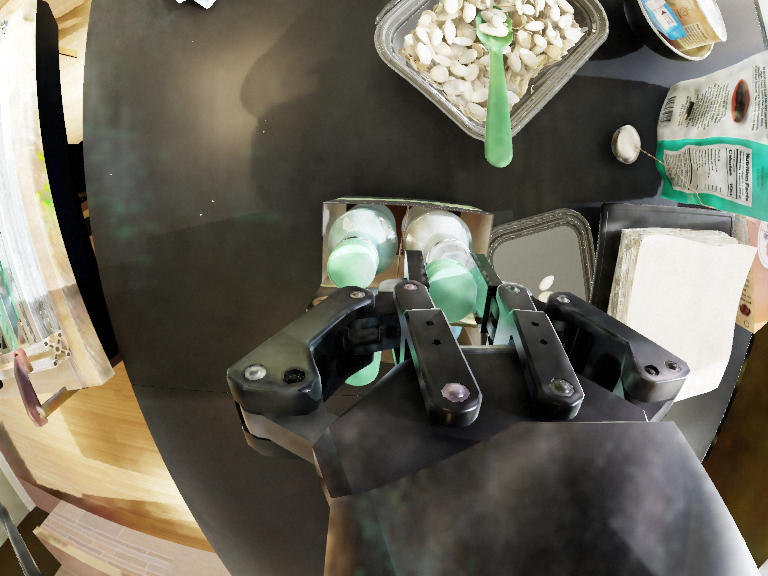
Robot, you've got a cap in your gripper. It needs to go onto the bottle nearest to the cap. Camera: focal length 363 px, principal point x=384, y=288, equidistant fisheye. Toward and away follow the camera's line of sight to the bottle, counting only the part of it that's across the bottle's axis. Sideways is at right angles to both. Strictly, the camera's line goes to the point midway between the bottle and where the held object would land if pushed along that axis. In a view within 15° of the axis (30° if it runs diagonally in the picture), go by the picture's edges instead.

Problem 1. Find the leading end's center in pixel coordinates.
x=443, y=284

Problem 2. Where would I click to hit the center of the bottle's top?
x=454, y=270

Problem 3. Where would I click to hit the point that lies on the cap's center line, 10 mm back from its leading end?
x=447, y=290

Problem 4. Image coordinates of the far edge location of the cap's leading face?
x=455, y=305

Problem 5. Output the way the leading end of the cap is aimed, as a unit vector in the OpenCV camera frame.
[0.00, -0.28, 0.96]

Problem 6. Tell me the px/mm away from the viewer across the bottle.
1.9

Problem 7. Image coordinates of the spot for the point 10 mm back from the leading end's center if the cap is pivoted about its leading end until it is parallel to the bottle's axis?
x=446, y=290

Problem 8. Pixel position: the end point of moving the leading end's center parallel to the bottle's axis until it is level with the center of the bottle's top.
x=439, y=274
